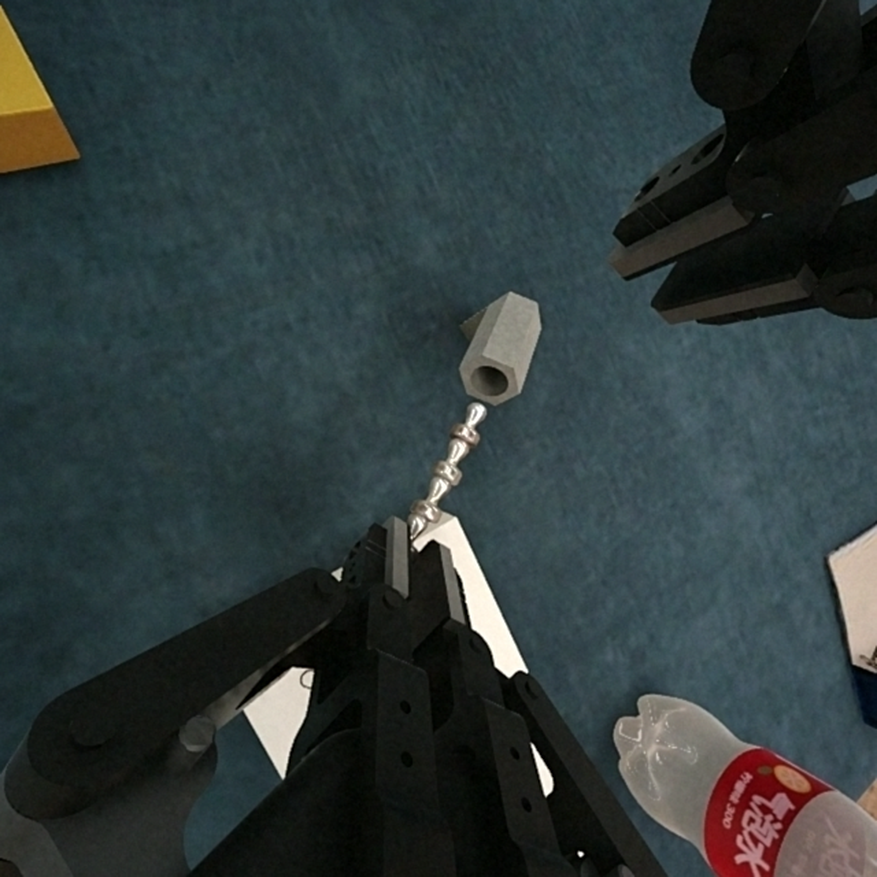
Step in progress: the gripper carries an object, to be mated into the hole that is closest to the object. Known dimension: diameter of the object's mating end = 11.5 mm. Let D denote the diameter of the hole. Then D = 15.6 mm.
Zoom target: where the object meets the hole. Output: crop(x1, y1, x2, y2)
crop(410, 340, 580, 510)
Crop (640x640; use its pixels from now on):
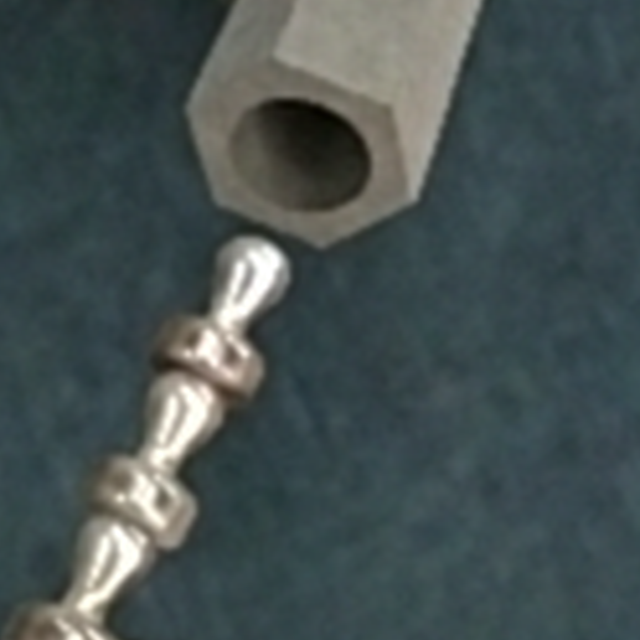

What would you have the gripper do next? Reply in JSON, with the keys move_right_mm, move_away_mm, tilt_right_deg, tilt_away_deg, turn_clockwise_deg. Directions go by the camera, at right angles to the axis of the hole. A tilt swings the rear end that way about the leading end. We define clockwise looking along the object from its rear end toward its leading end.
{"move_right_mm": 0.0, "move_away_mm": -5.3, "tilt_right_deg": 5, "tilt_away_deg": -20, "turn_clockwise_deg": 0}

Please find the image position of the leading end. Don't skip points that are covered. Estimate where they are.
[262, 250]

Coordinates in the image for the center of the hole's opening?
[299, 157]

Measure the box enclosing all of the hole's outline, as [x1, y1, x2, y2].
[228, 97, 372, 212]

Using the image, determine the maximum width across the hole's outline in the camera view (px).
147

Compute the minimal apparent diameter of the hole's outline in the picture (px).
110

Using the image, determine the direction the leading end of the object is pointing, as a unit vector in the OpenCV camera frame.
[0.44, -0.84, 0.30]

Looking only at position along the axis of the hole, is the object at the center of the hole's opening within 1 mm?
no

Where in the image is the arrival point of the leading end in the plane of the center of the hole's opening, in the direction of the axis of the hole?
[285, 191]

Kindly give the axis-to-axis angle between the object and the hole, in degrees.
20.6
